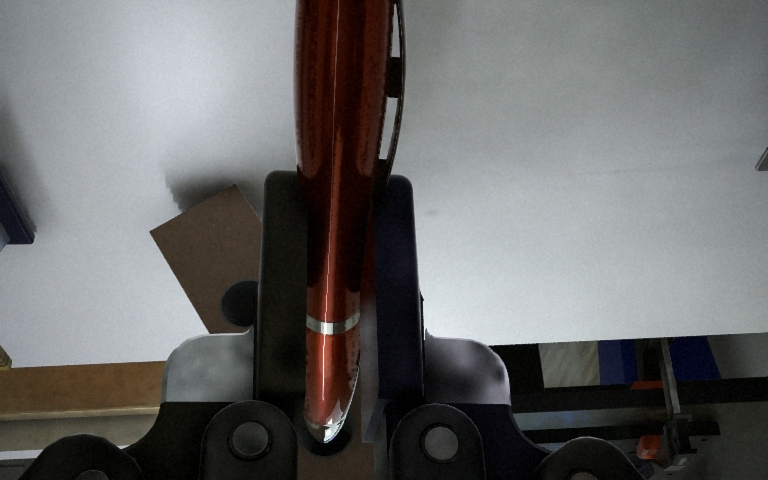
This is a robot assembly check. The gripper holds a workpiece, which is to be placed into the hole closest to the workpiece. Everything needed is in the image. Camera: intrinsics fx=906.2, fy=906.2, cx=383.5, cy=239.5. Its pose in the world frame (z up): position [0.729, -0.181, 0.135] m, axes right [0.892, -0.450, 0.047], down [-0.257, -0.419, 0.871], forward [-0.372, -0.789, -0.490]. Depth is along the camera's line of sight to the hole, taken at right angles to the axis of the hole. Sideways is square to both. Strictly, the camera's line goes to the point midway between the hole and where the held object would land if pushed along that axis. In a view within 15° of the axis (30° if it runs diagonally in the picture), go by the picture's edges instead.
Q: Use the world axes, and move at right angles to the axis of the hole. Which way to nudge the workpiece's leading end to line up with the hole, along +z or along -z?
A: -z
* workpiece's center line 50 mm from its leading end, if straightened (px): x=289, y=351

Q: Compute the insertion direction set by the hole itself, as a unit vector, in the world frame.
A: [-0.39, -0.92, 0.00]

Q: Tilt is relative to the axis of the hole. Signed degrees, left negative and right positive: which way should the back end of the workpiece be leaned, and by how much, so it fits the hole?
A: -10.2°

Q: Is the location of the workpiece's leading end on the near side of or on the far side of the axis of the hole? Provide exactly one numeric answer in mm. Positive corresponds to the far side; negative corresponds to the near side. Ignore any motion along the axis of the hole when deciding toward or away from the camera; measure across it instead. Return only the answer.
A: -2.4

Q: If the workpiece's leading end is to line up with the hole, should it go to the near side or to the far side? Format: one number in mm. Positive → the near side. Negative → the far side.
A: -2.4
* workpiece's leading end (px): x=323, y=435
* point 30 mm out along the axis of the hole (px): x=307, y=383

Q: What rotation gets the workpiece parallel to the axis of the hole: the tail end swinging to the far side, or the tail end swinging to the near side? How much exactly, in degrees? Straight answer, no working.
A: near side, 4.8°
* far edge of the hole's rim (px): x=315, y=404
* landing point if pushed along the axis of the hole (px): x=325, y=439

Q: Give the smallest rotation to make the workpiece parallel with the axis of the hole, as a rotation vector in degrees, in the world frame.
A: [7, -3, 8]
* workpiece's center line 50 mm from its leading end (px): x=327, y=315
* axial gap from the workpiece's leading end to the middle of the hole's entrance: 3.1 mm
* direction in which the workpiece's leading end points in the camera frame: [-0.07, 0.61, 0.79]
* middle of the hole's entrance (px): x=325, y=428
